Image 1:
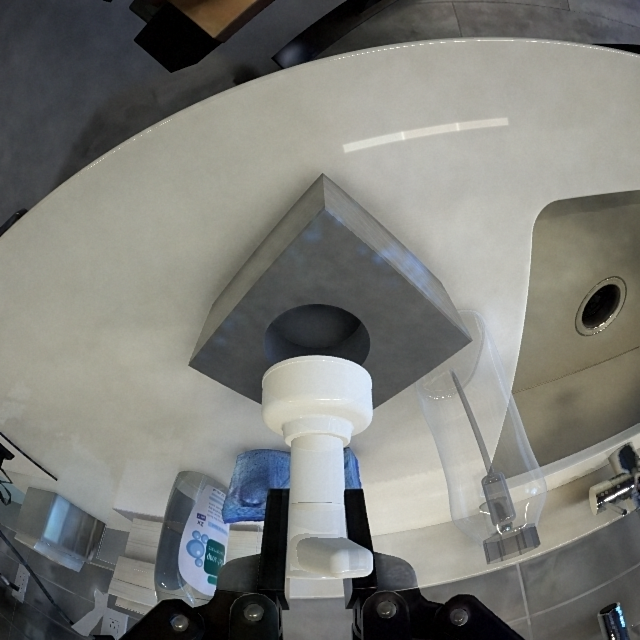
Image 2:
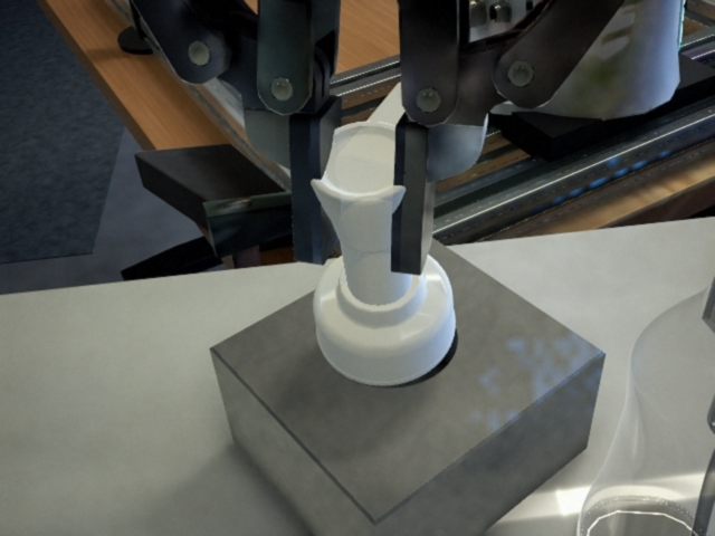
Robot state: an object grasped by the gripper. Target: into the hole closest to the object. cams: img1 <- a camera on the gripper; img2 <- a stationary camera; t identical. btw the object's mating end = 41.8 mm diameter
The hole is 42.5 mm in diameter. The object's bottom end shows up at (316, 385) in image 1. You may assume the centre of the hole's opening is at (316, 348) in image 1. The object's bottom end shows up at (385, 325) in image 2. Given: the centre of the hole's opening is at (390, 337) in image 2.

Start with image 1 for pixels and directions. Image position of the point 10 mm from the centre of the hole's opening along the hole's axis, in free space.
(316, 366)
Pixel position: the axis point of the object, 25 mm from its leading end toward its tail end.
(316, 447)
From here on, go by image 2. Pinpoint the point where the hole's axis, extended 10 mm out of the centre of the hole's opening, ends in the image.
(389, 314)
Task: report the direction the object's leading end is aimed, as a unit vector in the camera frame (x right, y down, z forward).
[0.11, 0.61, 0.79]
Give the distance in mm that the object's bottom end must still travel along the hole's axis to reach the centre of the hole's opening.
12.9 mm
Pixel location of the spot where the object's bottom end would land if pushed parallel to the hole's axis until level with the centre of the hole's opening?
(387, 354)
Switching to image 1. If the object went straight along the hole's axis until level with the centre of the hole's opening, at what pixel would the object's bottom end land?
(316, 361)
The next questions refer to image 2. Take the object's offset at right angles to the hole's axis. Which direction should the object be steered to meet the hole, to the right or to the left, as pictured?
It should be steered to the right.
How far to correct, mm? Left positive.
-1.4 mm
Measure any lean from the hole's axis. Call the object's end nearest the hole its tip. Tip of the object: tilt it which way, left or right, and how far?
2.9° to the left
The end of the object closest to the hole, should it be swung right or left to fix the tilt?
It should be swung left.
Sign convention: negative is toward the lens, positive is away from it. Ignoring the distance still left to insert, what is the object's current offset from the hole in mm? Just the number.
-7.4
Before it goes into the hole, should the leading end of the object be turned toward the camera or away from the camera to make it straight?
toward
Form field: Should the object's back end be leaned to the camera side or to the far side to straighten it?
The back end should be leaned 12.1° to the far side.
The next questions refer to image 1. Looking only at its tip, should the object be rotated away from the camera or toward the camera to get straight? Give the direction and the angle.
Away from the camera, 12.4°
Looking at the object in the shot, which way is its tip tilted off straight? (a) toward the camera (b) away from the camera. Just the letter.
a
